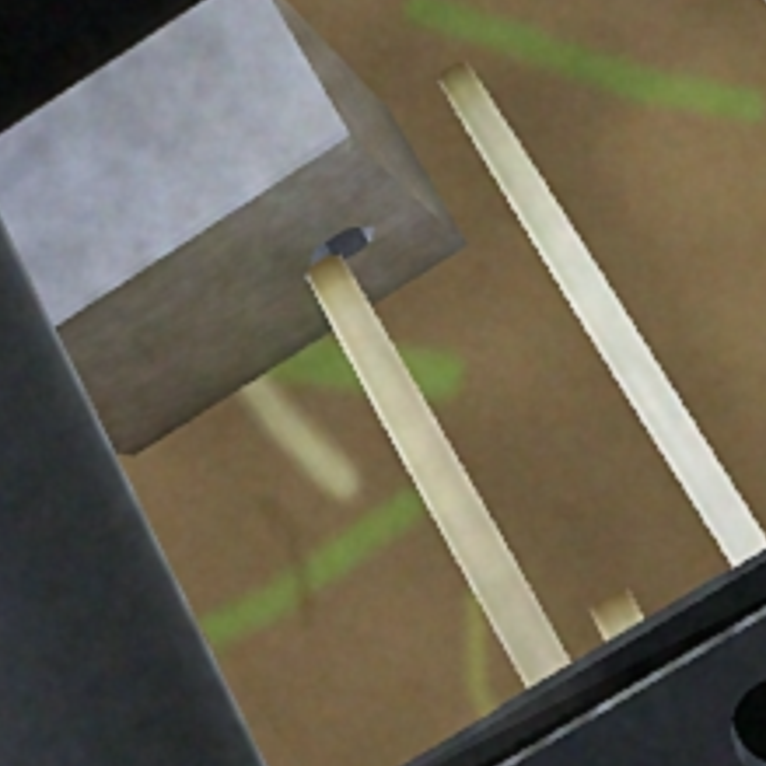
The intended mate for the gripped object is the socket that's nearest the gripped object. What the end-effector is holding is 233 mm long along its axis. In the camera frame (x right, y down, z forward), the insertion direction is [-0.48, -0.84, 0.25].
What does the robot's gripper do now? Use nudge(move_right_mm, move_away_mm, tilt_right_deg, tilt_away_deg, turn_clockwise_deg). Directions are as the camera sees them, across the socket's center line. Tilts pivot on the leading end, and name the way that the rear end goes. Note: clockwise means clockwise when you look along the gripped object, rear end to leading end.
nudge(2.7, 4.5, -1, -1, 0)
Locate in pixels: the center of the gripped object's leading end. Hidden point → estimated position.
[323, 265]
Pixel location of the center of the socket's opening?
[342, 246]
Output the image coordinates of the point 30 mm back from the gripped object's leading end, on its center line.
[469, 519]
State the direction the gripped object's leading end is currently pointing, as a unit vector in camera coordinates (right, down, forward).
[-0.49, -0.84, 0.24]
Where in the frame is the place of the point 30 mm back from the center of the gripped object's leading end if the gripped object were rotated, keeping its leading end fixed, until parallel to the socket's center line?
[465, 520]
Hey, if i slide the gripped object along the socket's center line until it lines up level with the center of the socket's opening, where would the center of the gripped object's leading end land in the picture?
[312, 246]
